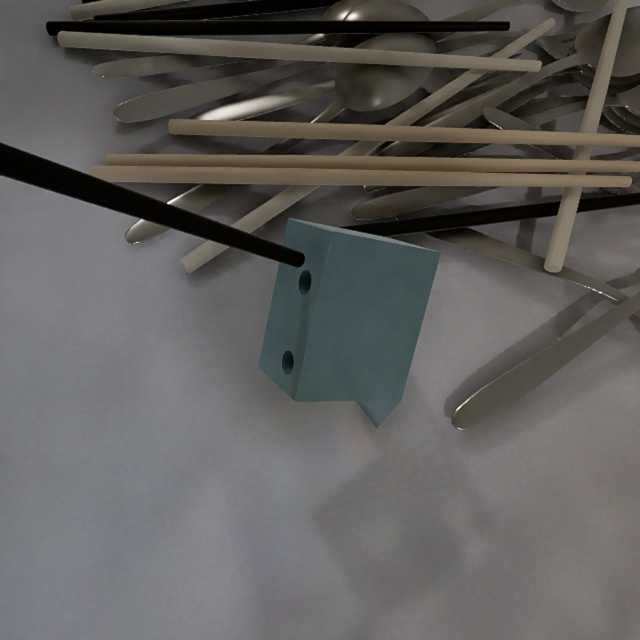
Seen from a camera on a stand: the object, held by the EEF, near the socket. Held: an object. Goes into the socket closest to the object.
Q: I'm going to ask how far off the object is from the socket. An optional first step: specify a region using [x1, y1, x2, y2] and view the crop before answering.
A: [200, 210, 330, 340]
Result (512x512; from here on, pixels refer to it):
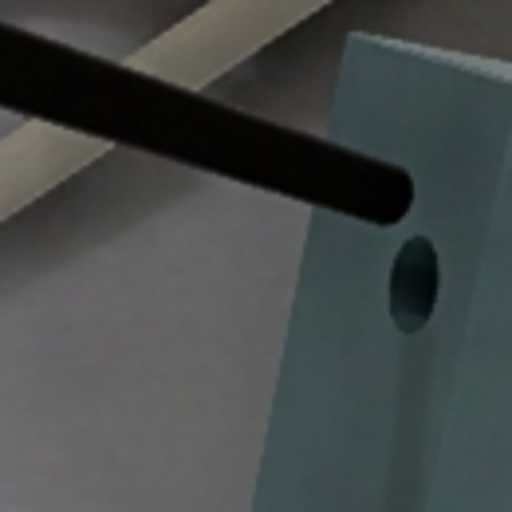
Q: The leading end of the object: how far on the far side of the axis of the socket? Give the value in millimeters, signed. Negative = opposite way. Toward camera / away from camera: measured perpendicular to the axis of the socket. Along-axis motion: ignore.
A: -2
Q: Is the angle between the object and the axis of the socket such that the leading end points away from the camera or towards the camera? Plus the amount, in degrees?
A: 9.0 degrees away
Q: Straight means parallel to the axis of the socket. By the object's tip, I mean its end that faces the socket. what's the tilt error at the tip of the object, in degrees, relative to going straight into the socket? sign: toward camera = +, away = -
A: -9.0°
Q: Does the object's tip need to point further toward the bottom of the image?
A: No
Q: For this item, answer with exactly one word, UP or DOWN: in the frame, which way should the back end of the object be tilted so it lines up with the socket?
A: DOWN
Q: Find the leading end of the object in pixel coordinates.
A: (399, 198)
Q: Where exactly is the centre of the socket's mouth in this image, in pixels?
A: (413, 284)
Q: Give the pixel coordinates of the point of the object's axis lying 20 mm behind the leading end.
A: (164, 119)
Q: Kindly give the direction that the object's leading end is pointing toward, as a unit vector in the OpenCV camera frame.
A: [0.73, 0.18, 0.66]
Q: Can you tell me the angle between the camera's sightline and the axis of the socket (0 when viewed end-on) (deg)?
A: 60.2
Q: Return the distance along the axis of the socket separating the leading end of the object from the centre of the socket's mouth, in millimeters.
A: 3
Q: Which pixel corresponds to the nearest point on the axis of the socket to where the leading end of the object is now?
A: (376, 279)
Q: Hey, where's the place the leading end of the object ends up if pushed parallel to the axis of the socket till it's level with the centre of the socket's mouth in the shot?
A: (436, 204)
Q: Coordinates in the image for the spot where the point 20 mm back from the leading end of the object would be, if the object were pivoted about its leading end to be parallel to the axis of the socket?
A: (135, 158)
